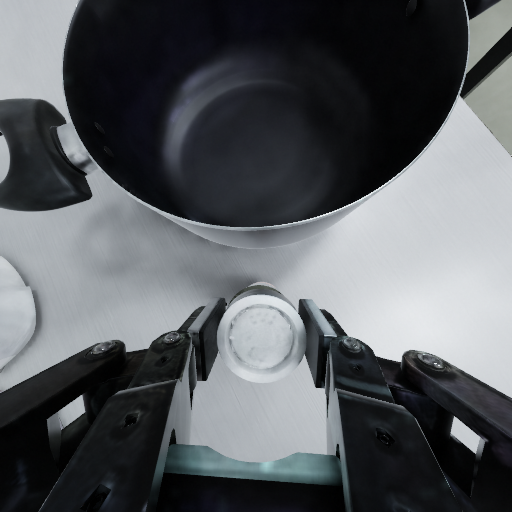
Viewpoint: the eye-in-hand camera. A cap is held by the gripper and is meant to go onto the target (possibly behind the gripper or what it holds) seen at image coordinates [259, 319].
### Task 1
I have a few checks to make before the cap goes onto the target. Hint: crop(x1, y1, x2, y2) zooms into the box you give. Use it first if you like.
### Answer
crop(180, 240, 330, 390)
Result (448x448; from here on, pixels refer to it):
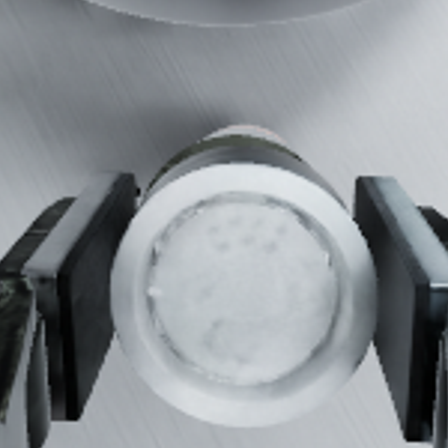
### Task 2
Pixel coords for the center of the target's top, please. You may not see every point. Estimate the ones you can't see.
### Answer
[236, 238]
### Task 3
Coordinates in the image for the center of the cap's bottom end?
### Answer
[242, 260]
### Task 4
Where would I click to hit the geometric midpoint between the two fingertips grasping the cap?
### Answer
[244, 215]
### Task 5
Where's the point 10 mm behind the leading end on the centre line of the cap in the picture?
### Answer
[242, 289]
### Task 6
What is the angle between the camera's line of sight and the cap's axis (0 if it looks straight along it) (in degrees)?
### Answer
24
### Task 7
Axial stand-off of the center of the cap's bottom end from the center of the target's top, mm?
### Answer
Can't tell exactly when looking along the axis: about 3 to 15 mm. A side view would settle it.
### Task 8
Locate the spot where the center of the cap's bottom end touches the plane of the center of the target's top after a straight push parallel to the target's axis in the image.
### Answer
[244, 243]
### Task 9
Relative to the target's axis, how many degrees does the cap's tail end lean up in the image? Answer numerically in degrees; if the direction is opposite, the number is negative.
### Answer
-9
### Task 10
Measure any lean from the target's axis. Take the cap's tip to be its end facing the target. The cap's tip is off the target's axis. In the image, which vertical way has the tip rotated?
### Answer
Up
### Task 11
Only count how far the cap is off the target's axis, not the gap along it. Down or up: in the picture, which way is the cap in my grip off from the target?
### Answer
down
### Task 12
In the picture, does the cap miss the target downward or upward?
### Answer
It misses downward in the picture.
